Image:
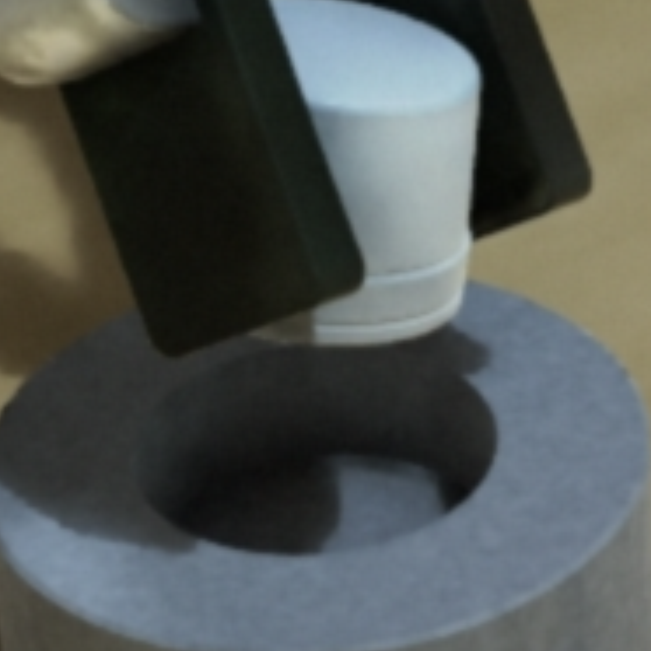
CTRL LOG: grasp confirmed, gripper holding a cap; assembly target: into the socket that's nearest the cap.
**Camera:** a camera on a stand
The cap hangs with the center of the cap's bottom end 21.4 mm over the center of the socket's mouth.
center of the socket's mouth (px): [314, 444]
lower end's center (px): [290, 274]
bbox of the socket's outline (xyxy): [131, 342, 496, 555]
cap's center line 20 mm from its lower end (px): [321, 77]
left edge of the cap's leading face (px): [117, 253]
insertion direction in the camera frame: [0.06, 0.84, 0.54]
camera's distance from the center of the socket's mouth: 39.4 cm
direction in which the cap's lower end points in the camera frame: [-0.16, 0.91, 0.38]
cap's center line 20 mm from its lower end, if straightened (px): [273, 91]
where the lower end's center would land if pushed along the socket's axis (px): [306, 458]

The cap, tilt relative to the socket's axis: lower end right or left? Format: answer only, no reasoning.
left

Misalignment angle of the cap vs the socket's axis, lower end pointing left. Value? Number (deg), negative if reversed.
13

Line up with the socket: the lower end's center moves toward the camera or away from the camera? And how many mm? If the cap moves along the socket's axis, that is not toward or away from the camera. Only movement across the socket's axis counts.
away, 2.2 mm

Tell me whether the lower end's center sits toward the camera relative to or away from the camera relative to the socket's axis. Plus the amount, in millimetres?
toward, 2.2 mm

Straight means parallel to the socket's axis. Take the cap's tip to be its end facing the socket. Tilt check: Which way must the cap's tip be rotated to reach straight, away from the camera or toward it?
The tip must be rotated 9° away from the camera.

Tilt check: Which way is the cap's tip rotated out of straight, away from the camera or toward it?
The tip is rotated 9° toward the camera.
